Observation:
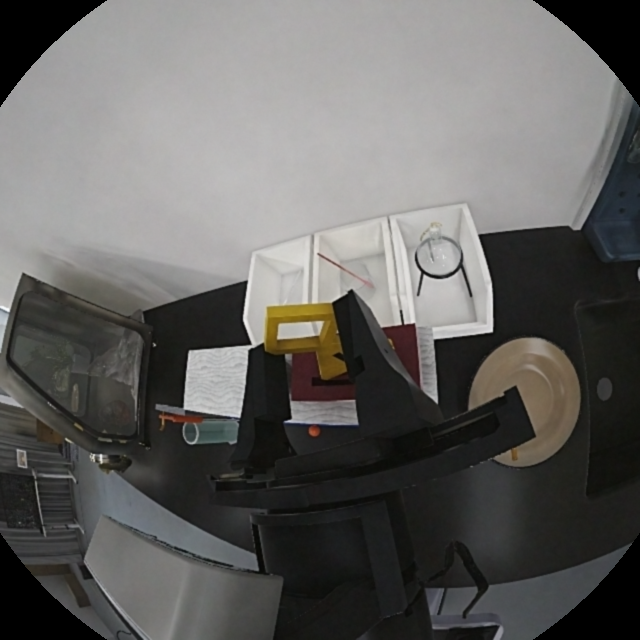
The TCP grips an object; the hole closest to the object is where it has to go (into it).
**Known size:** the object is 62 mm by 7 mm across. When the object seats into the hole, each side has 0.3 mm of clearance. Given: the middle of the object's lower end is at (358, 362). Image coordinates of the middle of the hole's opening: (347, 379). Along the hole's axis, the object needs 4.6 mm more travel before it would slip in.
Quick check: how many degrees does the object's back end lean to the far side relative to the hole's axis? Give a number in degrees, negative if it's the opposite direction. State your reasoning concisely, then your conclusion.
If it were straight, the object would be seen about 19° from end-on
It's seen about 29° from end-on
Its back end leans 29 - 19 = 10° to the far side, so its leading end points to the near side
So: 10
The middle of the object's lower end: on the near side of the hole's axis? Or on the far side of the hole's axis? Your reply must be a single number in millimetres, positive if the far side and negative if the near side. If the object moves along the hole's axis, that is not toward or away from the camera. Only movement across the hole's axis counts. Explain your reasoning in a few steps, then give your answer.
Leading end at (358, 362), hole at (347, 379)
Gap along the axis ≈ 4.6 mm
Pushed straight in, it lands at (359, 363)
Its miss has a component of 5.2 px to the near side
Scale that way ≈ 1.21 px/mm
Offset = 5.2 / 1.21 = 4.3 mm
So: -4.3
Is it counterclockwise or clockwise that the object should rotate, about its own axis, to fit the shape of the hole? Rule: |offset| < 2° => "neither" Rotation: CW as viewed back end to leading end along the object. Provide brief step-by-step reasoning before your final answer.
Across its leading end, its midline runs from (325, 376) to (393, 345)
Matched to the hole, that would run from (324, 366) to (396, 357)
So it's rolled about 17° counterclockwise
So: Clockwise
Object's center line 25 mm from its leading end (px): (342, 353)
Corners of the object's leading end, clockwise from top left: (324, 372), (392, 341), (395, 349), (326, 380)
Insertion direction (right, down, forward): [0.42, 0.30, 0.86]
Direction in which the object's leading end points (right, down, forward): [0.55, 0.36, 0.75]
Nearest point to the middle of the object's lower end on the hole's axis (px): (345, 379)
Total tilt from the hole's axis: 10°
